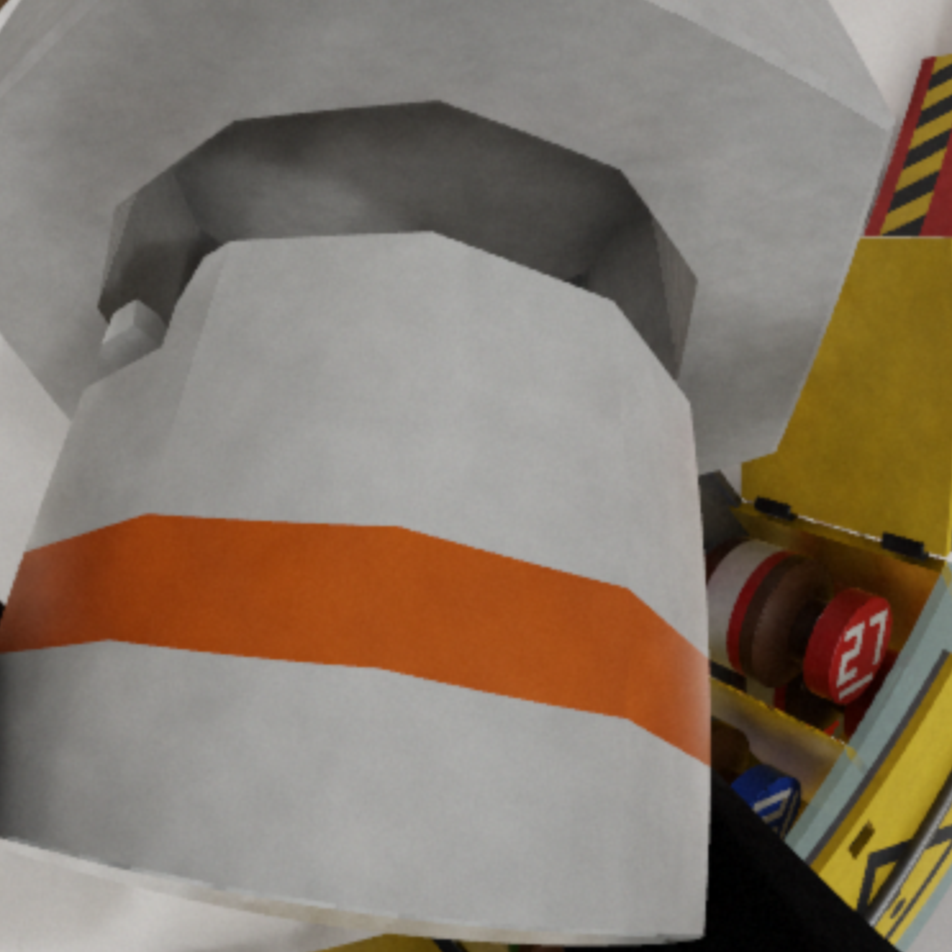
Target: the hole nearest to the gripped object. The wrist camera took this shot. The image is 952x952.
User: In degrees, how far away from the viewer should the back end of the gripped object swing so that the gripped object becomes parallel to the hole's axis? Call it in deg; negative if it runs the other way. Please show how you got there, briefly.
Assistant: If it were straight, the gripped object would be seen about 61° from end-on
It's seen about 58° from end-on
Its back end leans 61 - 58 = 3° toward the viewer, so its leading end points away from the viewer
=> 3
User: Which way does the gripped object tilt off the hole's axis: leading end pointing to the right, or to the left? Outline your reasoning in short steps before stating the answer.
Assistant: Leading end at (386, 447)
30 mm back along its center line: (345, 721)
If it were straight, that would be at (358, 727)
The difference has a component of 13.8 px to the left
At about 10.96 px/mm, that's 13.8 / 10.96 = 1.3 mm
Its back end leans asin(1.3 / 30) = 2° that way, so its leading end points to the right
=> right
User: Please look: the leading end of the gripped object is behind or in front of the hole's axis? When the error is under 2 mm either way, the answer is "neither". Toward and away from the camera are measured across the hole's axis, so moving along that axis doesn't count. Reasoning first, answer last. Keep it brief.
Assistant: Leading end at (386, 447), hole at (393, 342)
Gap along the axis ≈ 10.0 mm
Pushed straight in, it lands at (392, 370)
Its miss has a component of 28.0 px away from the viewer
Scale that way ≈ 5.25 px/mm
Offset = 28.0 / 5.25 = 5.3 mm
=> behind
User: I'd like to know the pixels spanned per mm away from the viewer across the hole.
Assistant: 5.5
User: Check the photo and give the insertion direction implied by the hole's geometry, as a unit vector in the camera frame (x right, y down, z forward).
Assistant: [0.13, -0.81, 0.57]
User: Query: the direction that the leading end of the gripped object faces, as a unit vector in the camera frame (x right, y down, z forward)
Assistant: [0.17, -0.77, 0.61]
